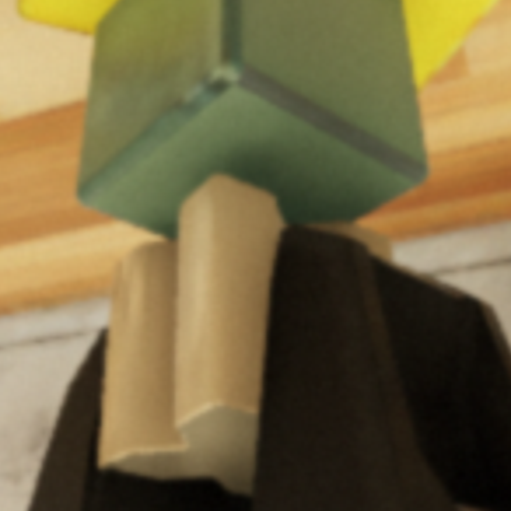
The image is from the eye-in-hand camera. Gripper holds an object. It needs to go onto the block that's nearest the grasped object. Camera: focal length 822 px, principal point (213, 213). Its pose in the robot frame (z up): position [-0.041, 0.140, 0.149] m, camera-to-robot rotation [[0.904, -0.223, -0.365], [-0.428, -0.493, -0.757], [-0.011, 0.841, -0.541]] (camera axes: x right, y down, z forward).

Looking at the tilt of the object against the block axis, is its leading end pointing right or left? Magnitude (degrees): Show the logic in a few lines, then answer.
Leading end at (247, 252)
20 mm back along its center line: (250, 415)
If it were straight, that would be at (249, 415)
The difference has a component of 1.8 px right
At about 9.38 px/mm, that's 1.8 / 9.38 = 0.2 mm
Its rear end leans asin(0.2 / 20) = 1° that way, so its leading end points left
So: Left, 1°
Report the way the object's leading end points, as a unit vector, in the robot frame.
[-0.01, 0.01, -1.00]
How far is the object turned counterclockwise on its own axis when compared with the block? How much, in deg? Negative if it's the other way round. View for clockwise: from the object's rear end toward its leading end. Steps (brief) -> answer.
Across its leading end, its midline runs from (156, 223) to (327, 279)
Matched to the block, that would run from (162, 218) to (321, 282)
So it's rolled about 5° counterclockwise
So: 5
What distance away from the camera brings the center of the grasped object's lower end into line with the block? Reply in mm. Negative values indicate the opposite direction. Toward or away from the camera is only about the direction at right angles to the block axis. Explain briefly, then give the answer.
Leading end at (247, 252), block at (248, 194)
Gap along the axis ≈ 2.5 mm
Pushed straight on, it lands at (246, 235)
Its miss has a component of 40.9 px away from the camera
Scale that way ≈ 4.61 px/mm
Offset = 40.9 / 4.61 = 8.9 mm
So: -8.9
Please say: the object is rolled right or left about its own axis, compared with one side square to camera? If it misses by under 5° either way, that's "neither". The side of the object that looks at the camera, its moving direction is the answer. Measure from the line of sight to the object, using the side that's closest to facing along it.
Right
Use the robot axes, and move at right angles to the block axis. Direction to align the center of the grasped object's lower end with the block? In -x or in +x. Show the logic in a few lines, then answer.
Move right ≈ 0.2 mm, along [0.92, -0.39, 0.00]
Move away from the camera ≈ -8.9 mm, along [-0.39, -0.92, 0.00]
x: 0.2 × 0.92 + -8.9 × -0.39 = 3.7 mm
So: +x
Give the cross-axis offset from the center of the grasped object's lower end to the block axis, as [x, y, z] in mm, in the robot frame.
[3.7, 8.1, 0.0]
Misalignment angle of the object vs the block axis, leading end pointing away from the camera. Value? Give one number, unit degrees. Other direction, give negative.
0
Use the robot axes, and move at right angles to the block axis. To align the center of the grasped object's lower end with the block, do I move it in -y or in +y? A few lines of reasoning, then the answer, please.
Move right ≈ 0.2 mm, along [0.92, -0.39, 0.00]
Move away from the camera ≈ -8.9 mm, along [-0.39, -0.92, 0.00]
y: 0.2 × -0.39 + -8.9 × -0.92 = 8.1 mm
So: +y
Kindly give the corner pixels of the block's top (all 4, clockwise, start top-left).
(69, 206), (230, 67), (437, 181), (260, 281)
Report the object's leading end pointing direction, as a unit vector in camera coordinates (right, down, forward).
[0.00, -0.84, 0.54]
